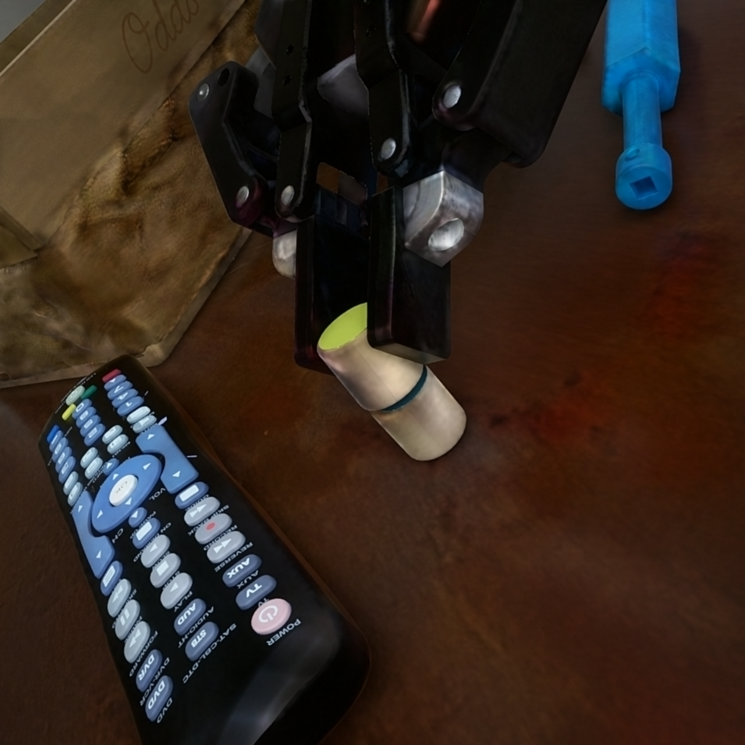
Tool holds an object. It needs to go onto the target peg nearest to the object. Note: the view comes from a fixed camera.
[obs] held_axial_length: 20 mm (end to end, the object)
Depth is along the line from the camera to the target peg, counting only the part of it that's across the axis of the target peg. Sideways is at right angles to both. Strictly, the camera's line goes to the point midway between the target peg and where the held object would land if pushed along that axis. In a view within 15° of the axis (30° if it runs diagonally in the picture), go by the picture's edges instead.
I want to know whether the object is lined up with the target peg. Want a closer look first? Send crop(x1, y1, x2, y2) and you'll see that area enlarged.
crop(320, 290, 480, 450)
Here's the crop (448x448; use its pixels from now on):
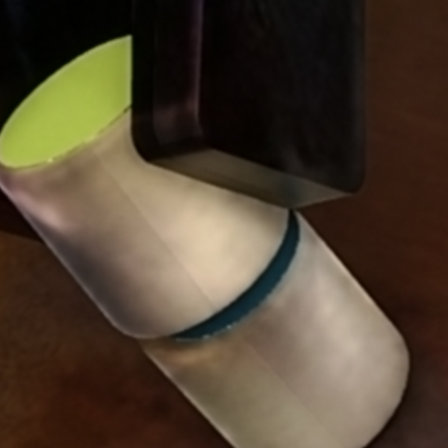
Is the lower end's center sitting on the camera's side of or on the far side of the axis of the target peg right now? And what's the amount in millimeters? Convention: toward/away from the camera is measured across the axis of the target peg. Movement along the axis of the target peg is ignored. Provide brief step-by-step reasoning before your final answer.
Lower end at (202, 265), target peg at (213, 273)
Gap along the axis ≈ 1.7 mm
Pushed straight on, it lands at (213, 277)
Its miss has a component of 3.3 px towards the camera
Scale that way ≈ 6.38 px/mm
Offset = 3.3 / 6.38 = 0.5 mm
Answer: 0.5 mm to the camera's side
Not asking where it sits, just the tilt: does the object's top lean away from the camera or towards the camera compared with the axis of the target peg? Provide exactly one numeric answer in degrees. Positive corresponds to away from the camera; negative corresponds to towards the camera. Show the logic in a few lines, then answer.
Lower end at (202, 265)
10 mm back along its center line: (138, 183)
If it were straight, that would be at (136, 191)
The difference has a component of 5.9 px away from the camera
At about 6.07 px/mm, that's 5.9 / 6.07 = 1.0 mm
Its top leans asin(1.0 / 10) = 6° that way, so its lower end points towards the camera
Answer: +6
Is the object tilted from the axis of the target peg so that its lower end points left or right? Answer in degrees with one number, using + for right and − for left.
-3
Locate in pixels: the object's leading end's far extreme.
(170, 229)
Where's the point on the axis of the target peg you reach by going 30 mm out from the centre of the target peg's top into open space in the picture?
(7, 42)
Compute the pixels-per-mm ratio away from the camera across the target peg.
6.4
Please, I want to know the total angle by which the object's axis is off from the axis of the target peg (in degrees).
6
